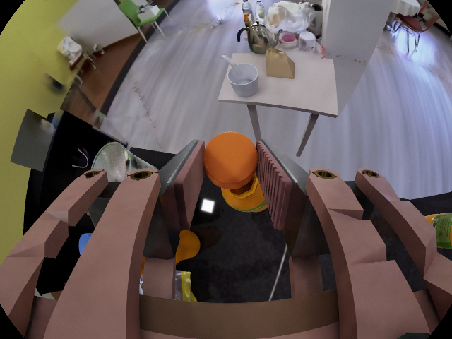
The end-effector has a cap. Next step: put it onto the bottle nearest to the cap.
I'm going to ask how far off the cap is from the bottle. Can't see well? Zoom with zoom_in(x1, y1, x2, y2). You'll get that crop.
zoom_in(190, 110, 290, 210)
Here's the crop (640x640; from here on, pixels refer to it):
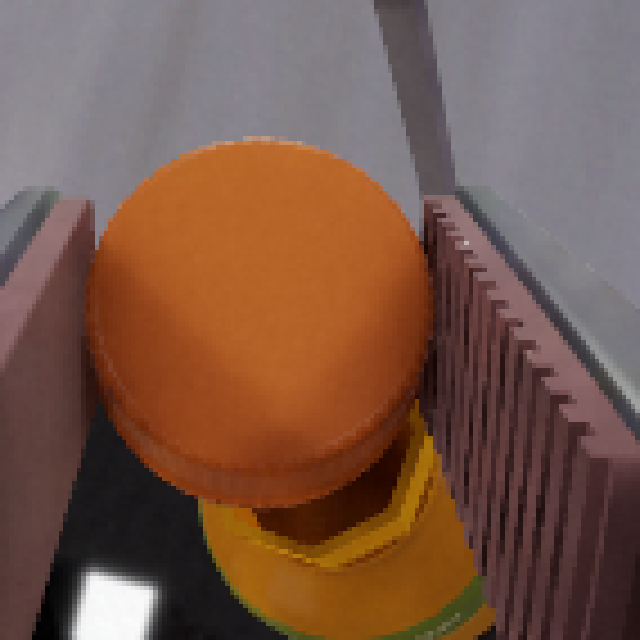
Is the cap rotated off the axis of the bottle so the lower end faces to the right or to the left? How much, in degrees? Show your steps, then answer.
Lower end at [258, 346]
10 mm back along its center line: [259, 318]
If it were straight, that would be at [234, 317]
The difference has a component of 24.3 px to the right
At about 10.81 px/mm, that's 24.3 / 10.81 = 2.2 mm
Its tail end leans asin(2.2 / 10) = 13° that way, so its lower end points to the left
Answer: 13° left
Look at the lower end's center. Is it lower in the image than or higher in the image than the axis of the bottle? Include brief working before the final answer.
Lower end at [258, 346], bottle at [307, 439]
Gap along the axis ≈ 17.7 mm
Pushed straight on, it lands at [292, 386]
Its miss has a component of 53.8 px toward the top of the picture
Scale that way ≈ 8.78 px/mm
Offset = 53.8 / 8.78 = 6.1 mm
Answer: higher
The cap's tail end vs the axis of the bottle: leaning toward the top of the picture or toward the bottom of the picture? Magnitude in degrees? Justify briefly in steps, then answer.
Lower end at [258, 346]
10 mm back along its center line: [259, 318]
If it were straight, that would be at [234, 317]
The difference has a component of 1.9 px toward the bottom of the picture
At about 10.69 px/mm, that's 1.9 / 10.69 = 0.2 mm
Its tail end leans asin(0.2 / 10) = 1° that way, so its lower end points toward the top of the picture
Answer: 1° down
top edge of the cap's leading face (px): [257, 193]
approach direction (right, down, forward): [0.24, 0.23, 0.94]
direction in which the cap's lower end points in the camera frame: [0.02, 0.22, 0.98]
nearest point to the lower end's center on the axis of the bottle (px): [275, 406]
